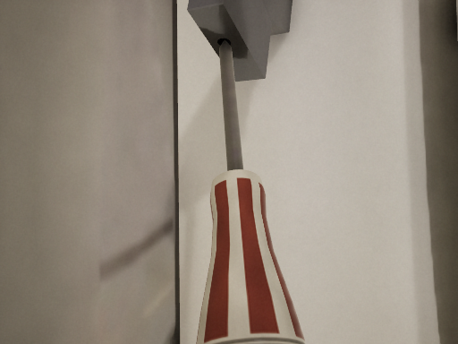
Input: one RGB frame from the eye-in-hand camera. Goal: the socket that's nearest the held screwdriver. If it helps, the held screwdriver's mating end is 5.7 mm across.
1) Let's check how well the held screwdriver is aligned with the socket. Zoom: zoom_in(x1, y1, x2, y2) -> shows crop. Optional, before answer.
zoom_in(170, 20, 270, 120)
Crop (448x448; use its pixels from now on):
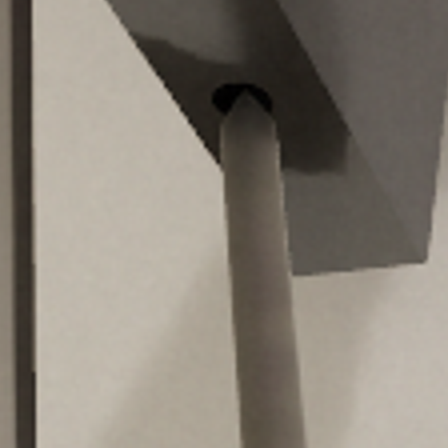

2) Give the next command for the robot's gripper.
Swing the held screwdriver's back end 8° to the left and 18° further from the camera, pivoting on its leading end. Move the held screwdriver 3.3 mm further from the camera. Then slide it straight in.

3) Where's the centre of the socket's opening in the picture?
[242, 102]

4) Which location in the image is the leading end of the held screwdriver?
[244, 87]

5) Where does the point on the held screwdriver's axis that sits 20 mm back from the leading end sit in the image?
[254, 219]

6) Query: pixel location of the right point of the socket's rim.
[273, 107]

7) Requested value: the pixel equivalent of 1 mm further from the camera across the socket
6.0

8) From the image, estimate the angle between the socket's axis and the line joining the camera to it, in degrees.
54

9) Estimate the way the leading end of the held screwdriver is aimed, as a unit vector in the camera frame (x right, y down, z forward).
[-0.05, -0.81, 0.59]

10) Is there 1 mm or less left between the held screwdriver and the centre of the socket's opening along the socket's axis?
Yes

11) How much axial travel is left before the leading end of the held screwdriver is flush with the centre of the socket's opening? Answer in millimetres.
0.7 mm

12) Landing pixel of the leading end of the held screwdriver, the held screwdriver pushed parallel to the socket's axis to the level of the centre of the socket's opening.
[245, 82]

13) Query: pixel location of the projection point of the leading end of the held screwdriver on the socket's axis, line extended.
[241, 107]

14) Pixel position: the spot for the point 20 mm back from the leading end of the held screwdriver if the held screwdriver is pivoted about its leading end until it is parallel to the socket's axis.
[217, 260]
